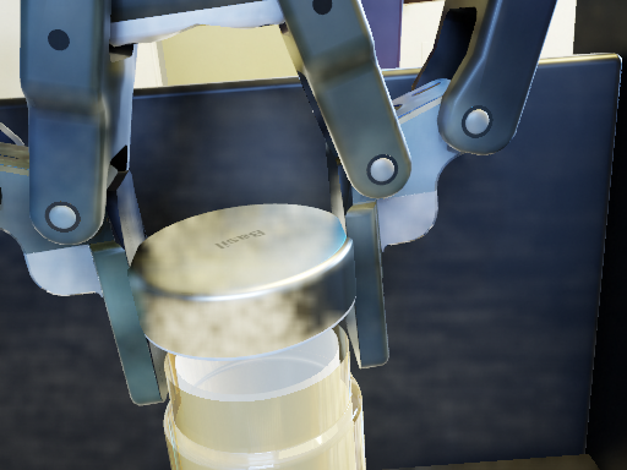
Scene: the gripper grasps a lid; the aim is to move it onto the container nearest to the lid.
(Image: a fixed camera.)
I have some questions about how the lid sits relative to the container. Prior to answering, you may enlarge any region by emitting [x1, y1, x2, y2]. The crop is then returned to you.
[50, 90, 430, 470]
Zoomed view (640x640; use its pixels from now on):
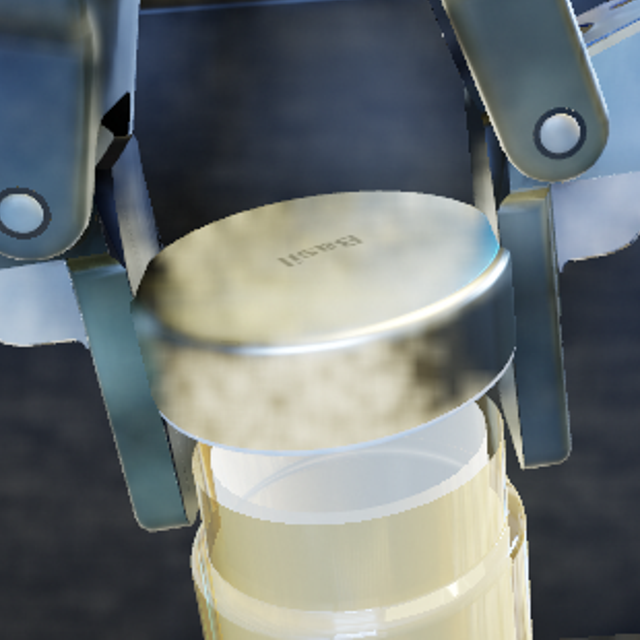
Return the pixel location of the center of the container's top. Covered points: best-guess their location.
(358, 510)
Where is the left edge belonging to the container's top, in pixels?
(193, 535)
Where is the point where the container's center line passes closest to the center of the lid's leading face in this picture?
(339, 348)
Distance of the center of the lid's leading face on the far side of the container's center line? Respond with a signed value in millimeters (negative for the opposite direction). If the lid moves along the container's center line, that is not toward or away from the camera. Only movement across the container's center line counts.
0
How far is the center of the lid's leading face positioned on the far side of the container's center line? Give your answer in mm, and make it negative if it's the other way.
0
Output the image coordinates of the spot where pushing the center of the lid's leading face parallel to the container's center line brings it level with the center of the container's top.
(355, 513)
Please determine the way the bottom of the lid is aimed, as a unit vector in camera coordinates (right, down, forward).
[0.10, 0.92, 0.38]
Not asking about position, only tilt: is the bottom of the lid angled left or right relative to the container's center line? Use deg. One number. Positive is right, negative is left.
2
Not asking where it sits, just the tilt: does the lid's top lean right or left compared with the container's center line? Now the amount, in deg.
Left, 2°
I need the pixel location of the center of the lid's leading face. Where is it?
(336, 350)
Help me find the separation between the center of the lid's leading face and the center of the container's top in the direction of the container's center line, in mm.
23 mm
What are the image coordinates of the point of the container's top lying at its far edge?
(348, 433)
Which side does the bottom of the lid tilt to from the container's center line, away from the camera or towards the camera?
Away
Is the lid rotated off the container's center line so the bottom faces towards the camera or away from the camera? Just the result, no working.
Away
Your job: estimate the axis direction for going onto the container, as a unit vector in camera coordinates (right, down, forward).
[0.07, 0.95, 0.30]
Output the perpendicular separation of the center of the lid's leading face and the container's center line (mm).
1 mm
